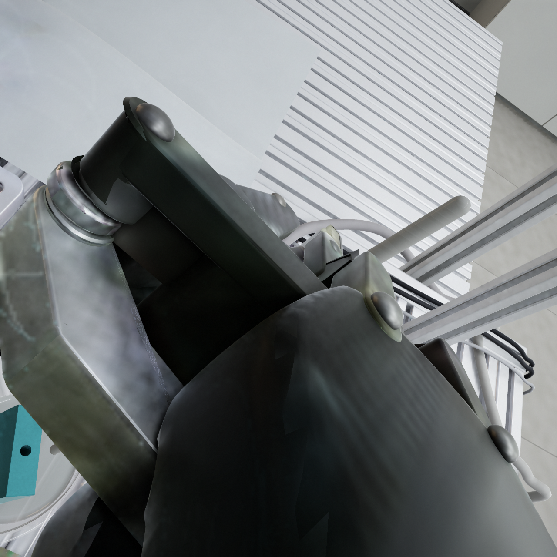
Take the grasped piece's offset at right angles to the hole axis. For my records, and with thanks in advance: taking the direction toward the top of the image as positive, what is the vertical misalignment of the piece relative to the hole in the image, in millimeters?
-5.1 mm

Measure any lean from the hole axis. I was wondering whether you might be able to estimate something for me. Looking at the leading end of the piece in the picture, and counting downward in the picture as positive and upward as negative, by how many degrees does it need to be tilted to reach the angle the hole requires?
-6°

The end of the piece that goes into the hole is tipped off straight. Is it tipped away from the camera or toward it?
away

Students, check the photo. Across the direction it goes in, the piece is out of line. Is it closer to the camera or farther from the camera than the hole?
Farther
